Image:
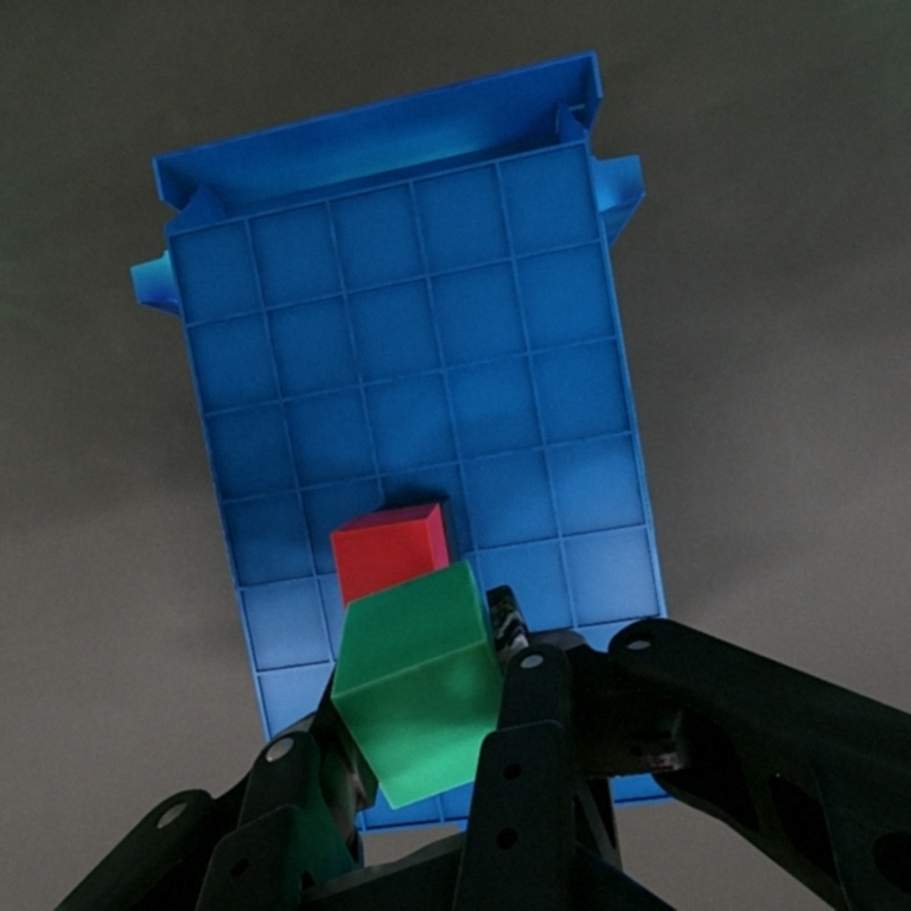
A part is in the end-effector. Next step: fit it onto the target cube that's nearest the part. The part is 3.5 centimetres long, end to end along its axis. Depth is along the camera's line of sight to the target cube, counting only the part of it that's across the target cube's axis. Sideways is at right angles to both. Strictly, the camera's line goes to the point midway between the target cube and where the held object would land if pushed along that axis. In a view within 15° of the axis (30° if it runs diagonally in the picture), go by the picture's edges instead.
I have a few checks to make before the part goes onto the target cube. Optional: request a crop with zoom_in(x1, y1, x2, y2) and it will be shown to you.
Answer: zoom_in(330, 440, 680, 790)
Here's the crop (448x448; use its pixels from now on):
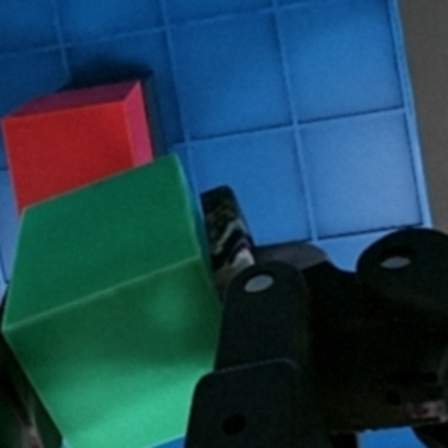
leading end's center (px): (127,243)
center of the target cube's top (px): (73,172)
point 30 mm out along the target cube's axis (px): (44,211)
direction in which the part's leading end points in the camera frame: [-0.10, -0.30, 0.95]
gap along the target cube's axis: 31.7 mm
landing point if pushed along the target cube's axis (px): (143,195)
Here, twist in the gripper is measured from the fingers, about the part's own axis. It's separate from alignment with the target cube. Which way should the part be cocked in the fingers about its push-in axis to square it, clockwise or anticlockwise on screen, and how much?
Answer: anticlockwise, 2°
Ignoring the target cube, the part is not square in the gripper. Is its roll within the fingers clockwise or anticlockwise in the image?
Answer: Clockwise
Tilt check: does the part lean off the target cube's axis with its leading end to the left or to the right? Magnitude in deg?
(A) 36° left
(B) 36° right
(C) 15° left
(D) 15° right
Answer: C
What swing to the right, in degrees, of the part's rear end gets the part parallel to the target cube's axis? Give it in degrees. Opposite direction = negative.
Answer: -15
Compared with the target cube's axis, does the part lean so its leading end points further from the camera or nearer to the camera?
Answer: nearer
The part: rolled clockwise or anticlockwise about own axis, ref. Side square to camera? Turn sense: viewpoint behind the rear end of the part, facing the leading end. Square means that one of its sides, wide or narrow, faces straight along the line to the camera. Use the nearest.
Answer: anticlockwise
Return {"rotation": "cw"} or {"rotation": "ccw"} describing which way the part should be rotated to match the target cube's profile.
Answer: {"rotation": "cw"}
